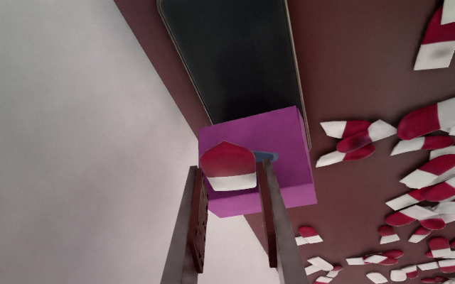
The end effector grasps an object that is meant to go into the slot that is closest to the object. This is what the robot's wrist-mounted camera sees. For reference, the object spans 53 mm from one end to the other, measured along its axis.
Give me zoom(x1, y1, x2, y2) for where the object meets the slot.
zoom(150, 90, 310, 250)
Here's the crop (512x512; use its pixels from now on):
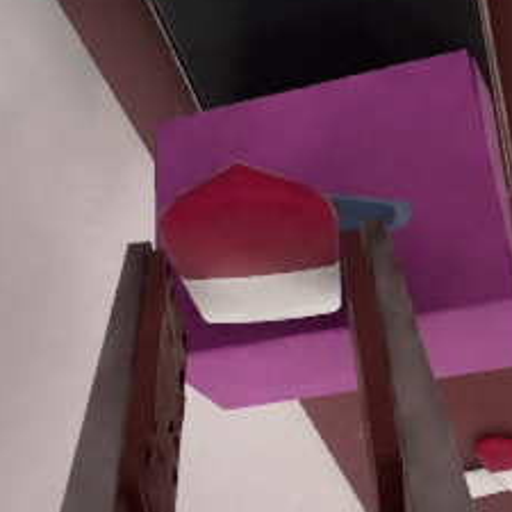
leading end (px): (271, 307)
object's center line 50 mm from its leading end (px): (238, 188)
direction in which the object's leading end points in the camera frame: [0.11, 0.44, 0.89]
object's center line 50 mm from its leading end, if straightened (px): (157, 180)
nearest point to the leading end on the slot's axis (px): (311, 207)
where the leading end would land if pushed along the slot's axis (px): (280, 317)
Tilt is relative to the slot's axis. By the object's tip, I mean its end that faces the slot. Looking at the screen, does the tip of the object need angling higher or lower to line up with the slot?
Lower
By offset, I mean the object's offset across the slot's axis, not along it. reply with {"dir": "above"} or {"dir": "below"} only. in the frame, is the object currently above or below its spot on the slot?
{"dir": "below"}
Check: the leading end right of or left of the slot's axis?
left
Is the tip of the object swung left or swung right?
It's swung left.
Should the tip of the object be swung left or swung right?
It should be swung right.
